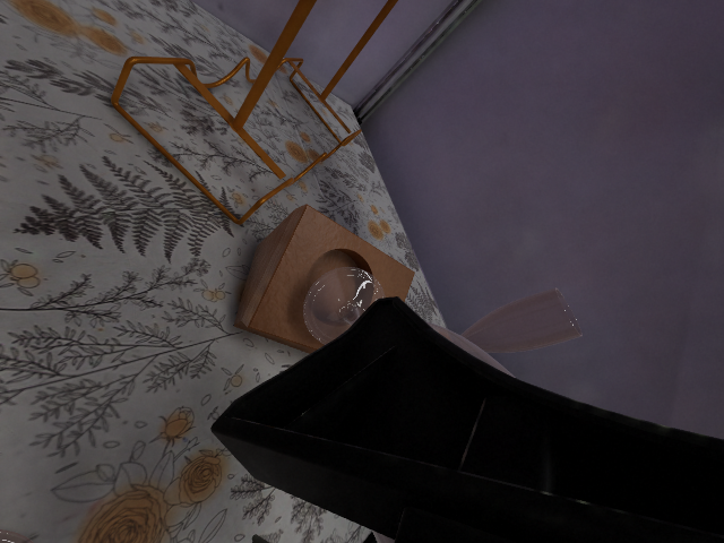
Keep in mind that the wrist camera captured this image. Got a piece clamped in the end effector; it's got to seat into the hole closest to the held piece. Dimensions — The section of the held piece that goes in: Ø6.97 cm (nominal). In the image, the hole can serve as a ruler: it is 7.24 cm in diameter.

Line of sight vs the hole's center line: 29 degrees

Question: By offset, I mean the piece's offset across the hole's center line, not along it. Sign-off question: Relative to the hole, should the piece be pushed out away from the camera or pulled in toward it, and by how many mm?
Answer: Out away from the camera, 6.7 mm

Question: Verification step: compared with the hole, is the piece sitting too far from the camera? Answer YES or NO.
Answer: NO
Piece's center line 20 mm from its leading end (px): (352, 316)
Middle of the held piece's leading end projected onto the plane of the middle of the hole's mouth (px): (331, 303)
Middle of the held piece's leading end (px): (345, 307)
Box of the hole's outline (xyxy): [305, 248, 374, 326]
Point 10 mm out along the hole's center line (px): (347, 288)

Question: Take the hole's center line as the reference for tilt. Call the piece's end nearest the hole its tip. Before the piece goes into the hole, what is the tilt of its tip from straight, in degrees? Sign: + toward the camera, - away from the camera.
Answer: -12°

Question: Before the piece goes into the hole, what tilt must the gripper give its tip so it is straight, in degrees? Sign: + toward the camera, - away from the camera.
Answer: +12°

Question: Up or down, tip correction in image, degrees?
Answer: Down 14°

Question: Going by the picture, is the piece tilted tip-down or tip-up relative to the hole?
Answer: tip-up
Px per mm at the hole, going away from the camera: 0.9
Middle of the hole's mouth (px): (342, 287)
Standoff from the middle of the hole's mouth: 26.5 mm
